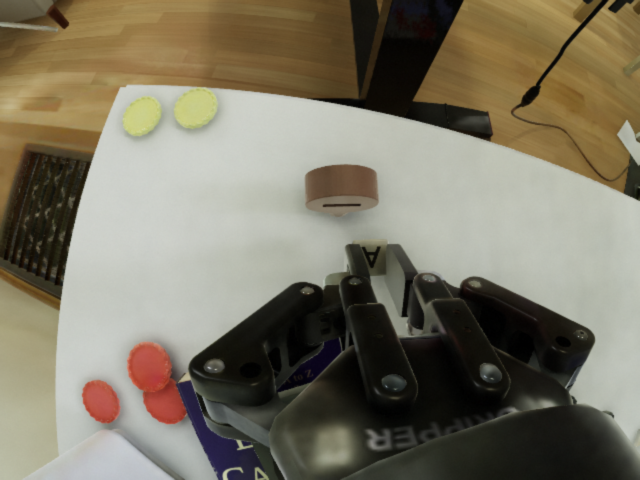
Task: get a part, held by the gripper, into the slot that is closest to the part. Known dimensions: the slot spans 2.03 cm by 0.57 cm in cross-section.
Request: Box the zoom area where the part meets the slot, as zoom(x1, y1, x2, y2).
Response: zoom(270, 120, 440, 290)
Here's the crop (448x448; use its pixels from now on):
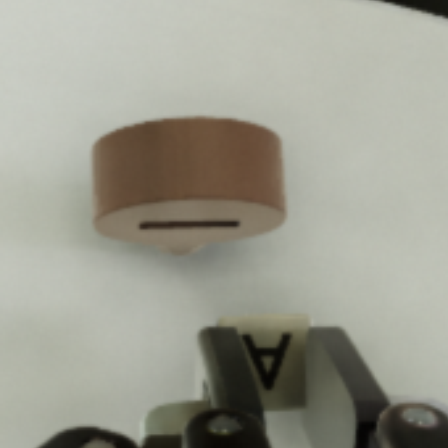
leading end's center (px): (264, 315)
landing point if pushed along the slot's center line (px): (259, 227)
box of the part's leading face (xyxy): [215, 312, 312, 317]
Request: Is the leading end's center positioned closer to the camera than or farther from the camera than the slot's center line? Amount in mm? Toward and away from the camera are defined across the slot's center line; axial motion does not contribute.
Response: Unclear from this view: probably between 2 mm farther and 12 mm farther. A closer look or another angle would help.
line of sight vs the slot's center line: 77°
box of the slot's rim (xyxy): [138, 220, 242, 229]
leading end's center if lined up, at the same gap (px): (193, 314)
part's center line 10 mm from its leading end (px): (266, 364)
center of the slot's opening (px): (190, 224)
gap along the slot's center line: 18 mm
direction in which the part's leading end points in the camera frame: [-0.02, -0.99, 0.14]
